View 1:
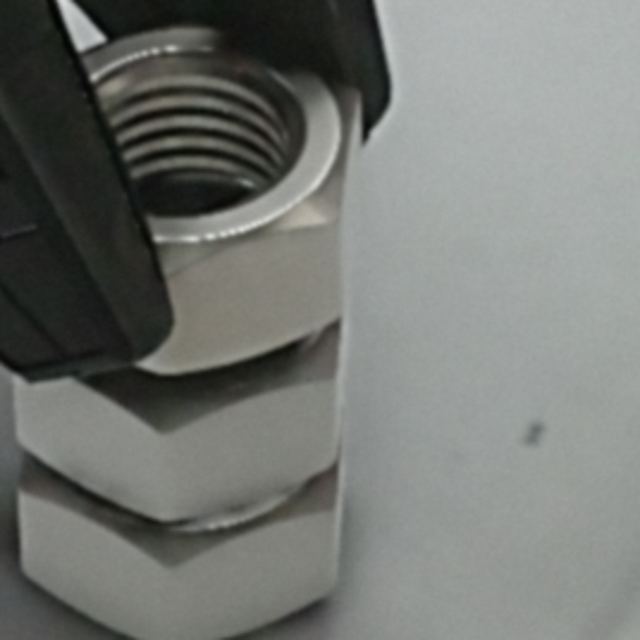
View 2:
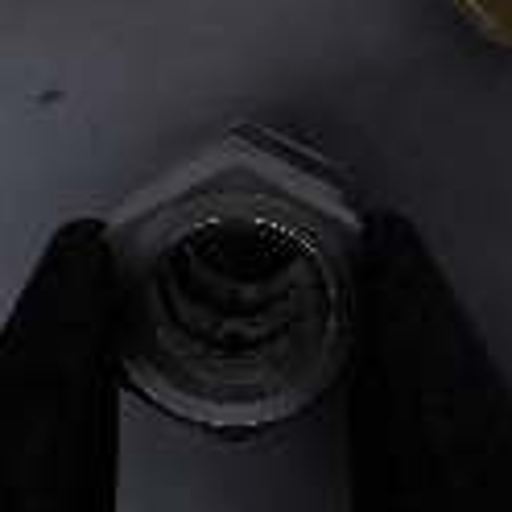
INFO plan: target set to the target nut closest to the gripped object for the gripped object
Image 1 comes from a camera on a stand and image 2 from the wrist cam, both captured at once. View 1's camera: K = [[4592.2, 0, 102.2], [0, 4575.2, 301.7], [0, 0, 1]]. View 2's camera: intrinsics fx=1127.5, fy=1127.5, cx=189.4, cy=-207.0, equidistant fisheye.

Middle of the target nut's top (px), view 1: (185, 284)
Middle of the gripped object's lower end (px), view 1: (191, 253)
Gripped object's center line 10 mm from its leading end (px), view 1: (184, 152)
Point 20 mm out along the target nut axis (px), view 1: (184, 84)
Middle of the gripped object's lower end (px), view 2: (233, 277)
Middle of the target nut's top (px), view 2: (234, 274)
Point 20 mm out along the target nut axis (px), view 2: (235, 324)
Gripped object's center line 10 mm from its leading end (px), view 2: (234, 306)
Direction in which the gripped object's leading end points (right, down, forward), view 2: [0.02, 0.16, 0.99]
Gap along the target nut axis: 3.3 mm
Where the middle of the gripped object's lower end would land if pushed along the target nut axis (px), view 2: (232, 270)
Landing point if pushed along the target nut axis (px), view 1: (191, 285)
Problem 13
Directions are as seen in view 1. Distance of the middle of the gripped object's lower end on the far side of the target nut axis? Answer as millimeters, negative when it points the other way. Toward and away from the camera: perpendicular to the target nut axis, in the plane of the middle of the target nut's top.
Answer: -0.1
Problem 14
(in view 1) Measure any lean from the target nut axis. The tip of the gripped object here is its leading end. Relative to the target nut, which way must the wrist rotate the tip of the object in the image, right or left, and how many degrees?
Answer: Left, 3 degrees
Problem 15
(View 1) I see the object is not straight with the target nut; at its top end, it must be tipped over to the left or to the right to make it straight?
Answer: It must be tipped to the right.
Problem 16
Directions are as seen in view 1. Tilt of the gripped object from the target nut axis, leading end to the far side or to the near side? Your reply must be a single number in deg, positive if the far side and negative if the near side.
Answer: -1
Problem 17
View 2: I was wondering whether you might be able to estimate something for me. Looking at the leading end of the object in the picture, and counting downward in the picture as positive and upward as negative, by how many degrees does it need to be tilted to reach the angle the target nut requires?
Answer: +3°
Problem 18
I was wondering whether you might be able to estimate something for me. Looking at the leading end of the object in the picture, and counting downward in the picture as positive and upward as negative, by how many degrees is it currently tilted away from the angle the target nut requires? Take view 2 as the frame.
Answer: -3°
